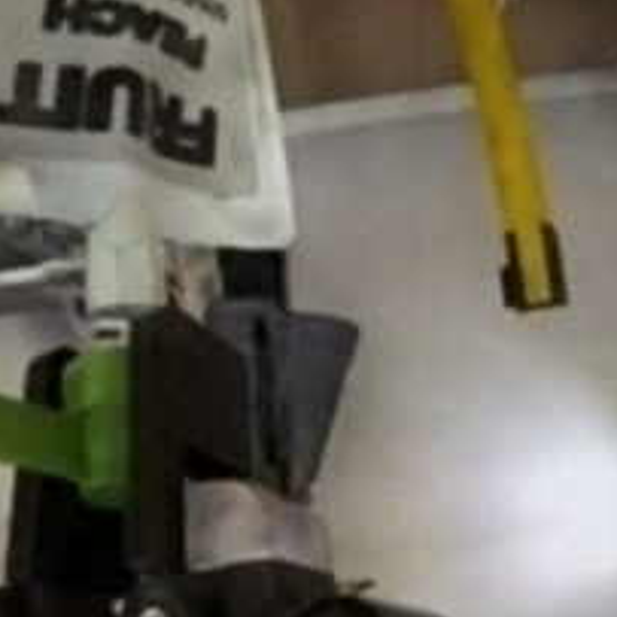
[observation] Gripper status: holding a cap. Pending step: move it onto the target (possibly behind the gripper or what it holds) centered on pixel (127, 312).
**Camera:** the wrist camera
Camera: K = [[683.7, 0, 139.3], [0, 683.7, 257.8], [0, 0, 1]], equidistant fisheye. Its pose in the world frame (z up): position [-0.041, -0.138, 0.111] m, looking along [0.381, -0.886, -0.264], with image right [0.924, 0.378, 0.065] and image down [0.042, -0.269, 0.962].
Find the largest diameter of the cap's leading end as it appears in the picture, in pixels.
117 px
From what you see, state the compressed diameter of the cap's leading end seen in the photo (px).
56 px
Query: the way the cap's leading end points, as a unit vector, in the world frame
[0.15, -0.36, -0.92]
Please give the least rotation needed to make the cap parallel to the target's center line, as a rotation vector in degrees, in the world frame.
[21, 9, 0]
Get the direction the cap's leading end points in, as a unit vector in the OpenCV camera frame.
[-0.06, -0.78, 0.62]
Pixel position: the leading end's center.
(120, 374)
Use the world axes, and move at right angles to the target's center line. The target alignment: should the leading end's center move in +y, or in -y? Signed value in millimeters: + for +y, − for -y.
2.9
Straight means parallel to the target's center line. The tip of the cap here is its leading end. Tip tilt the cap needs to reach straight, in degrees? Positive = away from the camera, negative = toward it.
-23.0°
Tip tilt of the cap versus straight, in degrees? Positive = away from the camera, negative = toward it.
+23.0°
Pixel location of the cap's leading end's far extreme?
(122, 400)
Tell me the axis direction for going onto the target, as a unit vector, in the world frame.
[0.00, 0.00, -1.00]
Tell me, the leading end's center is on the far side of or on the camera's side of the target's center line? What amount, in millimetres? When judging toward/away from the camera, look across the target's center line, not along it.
Can't tell exactly from this view: probably between 6.0 mm to the camera's side and 5.0 mm to the far side. I'd look again from closer, or from another side.
